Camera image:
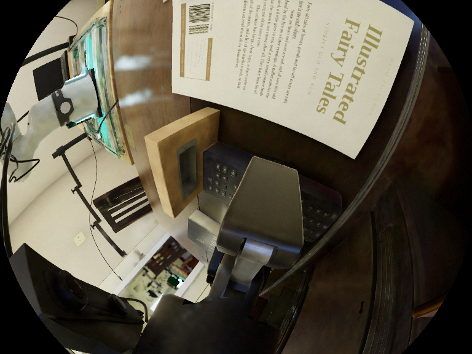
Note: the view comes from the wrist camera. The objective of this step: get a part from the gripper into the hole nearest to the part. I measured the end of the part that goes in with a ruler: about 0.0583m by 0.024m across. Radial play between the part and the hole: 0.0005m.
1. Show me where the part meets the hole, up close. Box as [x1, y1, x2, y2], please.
[120, 70, 350, 300]
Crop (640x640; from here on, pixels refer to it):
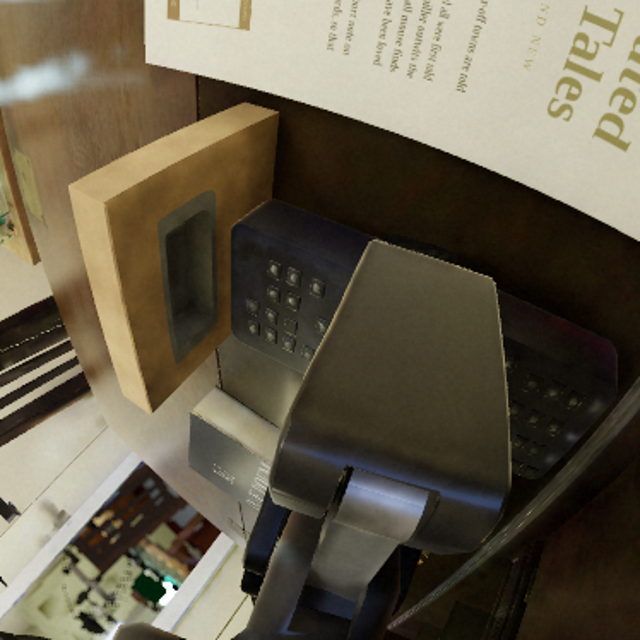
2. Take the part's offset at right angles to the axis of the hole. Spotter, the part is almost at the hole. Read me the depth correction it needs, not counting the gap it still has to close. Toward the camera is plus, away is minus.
+5 mm
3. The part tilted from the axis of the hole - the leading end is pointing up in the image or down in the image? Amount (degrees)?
1 deg down
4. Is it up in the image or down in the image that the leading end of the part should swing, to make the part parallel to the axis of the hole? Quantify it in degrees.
1 deg up
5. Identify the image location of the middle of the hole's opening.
(191, 282)
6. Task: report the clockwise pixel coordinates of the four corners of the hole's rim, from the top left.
(163, 236), (210, 204), (213, 317), (177, 351)
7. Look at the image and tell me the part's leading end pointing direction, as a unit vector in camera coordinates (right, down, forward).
[-0.88, -0.40, 0.27]
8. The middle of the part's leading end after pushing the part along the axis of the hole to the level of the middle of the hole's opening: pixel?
(214, 253)
